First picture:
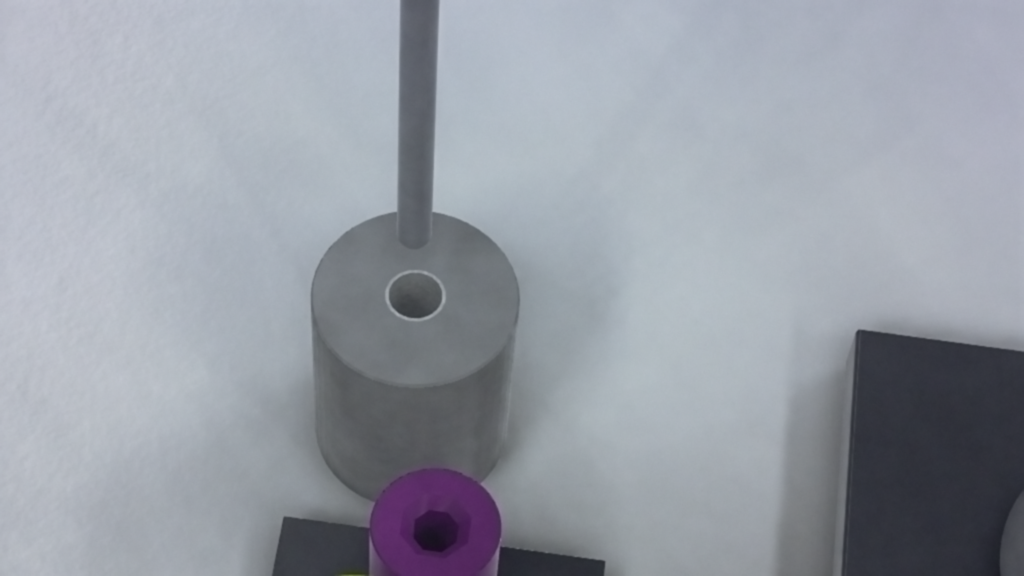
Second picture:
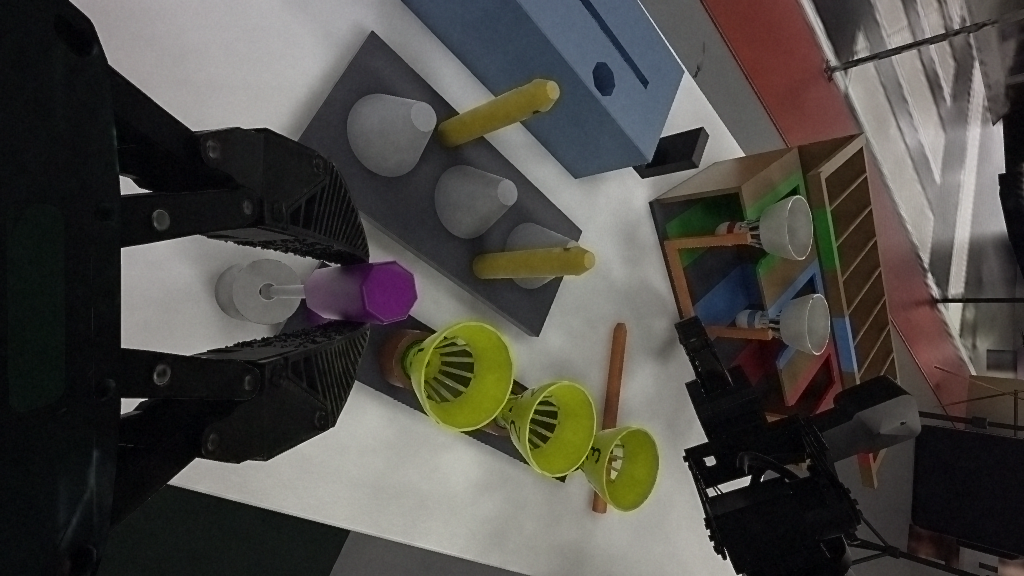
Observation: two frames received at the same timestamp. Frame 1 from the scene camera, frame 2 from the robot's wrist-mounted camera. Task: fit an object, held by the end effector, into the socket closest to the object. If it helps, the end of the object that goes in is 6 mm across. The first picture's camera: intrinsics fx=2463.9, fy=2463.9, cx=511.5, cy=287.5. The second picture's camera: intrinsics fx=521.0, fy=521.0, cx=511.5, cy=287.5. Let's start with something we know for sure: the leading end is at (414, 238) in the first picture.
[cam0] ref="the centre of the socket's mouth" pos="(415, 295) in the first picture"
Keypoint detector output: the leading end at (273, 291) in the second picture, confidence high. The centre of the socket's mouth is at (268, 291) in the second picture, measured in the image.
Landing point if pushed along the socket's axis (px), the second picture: (265, 291)
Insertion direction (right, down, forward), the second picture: [-0.64, 0.00, 0.77]
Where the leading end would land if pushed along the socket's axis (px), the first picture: (412, 288)
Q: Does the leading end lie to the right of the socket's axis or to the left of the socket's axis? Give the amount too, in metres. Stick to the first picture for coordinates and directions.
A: Left, 0.001 m
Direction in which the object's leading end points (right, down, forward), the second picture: [-0.63, 0.00, 0.78]
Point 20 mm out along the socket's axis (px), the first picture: (417, 232)
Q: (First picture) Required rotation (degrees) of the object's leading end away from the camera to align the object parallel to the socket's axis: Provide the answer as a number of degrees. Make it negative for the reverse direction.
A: +1
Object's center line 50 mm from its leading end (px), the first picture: (418, 58)
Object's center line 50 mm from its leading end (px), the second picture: (303, 291)
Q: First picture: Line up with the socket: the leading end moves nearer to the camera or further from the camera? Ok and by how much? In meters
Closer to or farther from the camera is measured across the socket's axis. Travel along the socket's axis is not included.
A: Nearer, 0.001 m
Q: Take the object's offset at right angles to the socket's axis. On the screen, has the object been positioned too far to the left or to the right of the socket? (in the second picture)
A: It has been positioned too far to the left.
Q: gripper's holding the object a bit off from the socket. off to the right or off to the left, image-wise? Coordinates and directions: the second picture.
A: to the left
